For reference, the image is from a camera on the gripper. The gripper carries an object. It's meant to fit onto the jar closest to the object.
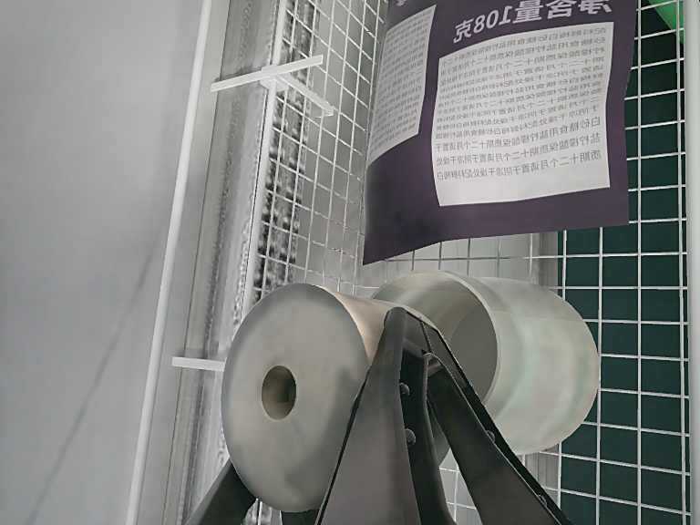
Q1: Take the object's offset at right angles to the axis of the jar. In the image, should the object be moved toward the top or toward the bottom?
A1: Top
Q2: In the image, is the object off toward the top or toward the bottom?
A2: Bottom
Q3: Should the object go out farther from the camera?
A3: No
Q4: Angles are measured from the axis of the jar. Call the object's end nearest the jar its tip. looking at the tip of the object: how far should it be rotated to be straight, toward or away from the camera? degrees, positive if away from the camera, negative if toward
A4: +9°
